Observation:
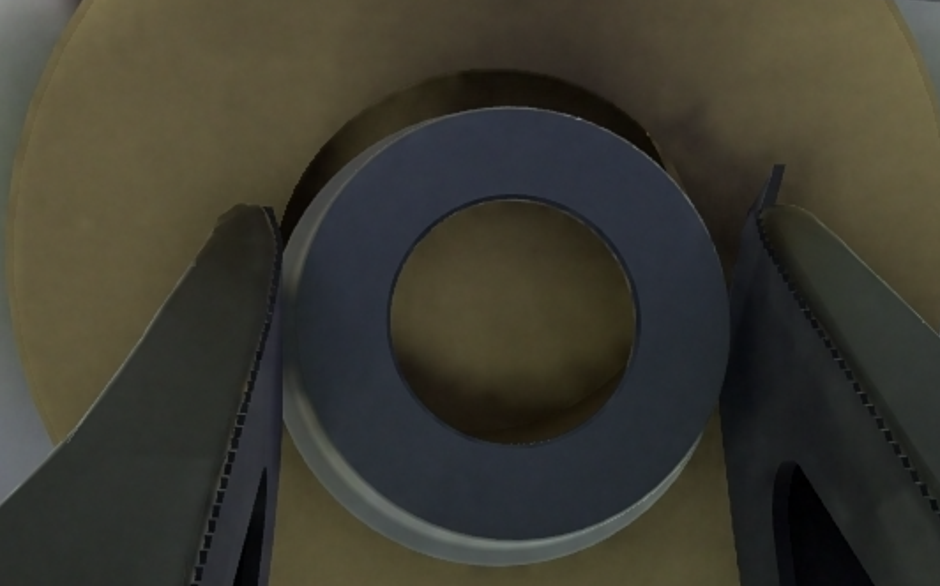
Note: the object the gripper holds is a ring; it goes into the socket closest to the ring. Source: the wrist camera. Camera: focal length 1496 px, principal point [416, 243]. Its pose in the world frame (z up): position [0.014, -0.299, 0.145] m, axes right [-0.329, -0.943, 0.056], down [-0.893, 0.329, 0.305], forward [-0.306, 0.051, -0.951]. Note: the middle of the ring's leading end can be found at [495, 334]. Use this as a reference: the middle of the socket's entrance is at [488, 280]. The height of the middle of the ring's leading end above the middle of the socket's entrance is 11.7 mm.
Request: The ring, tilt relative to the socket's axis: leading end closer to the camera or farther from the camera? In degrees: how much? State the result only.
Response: 24° farther
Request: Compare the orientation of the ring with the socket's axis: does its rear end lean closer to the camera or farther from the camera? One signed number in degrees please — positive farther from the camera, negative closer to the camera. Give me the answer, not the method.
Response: -24
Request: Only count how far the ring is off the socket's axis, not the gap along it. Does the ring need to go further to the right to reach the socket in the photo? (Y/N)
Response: Y
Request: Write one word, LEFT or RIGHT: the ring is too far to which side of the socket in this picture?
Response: LEFT
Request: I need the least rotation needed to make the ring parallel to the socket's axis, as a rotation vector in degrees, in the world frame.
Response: [-7, -24, 0]
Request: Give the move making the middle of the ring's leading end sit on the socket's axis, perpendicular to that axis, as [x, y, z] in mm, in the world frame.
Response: [0.3, -0.7, 0.0]
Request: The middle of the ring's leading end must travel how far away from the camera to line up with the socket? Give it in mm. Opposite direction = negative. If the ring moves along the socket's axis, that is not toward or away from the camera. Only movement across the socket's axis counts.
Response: 0
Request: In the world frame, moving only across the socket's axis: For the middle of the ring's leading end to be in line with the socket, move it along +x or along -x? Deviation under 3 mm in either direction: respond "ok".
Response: ok
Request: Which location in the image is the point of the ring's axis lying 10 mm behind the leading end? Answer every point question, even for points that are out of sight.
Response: [507, 325]
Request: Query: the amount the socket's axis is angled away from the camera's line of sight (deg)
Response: 20
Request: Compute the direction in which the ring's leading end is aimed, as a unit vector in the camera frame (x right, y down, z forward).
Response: [-0.03, 0.13, 0.99]
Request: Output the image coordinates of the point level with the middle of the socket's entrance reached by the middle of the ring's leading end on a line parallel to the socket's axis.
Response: [481, 286]
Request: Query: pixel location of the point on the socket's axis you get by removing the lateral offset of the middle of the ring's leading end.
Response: [503, 328]
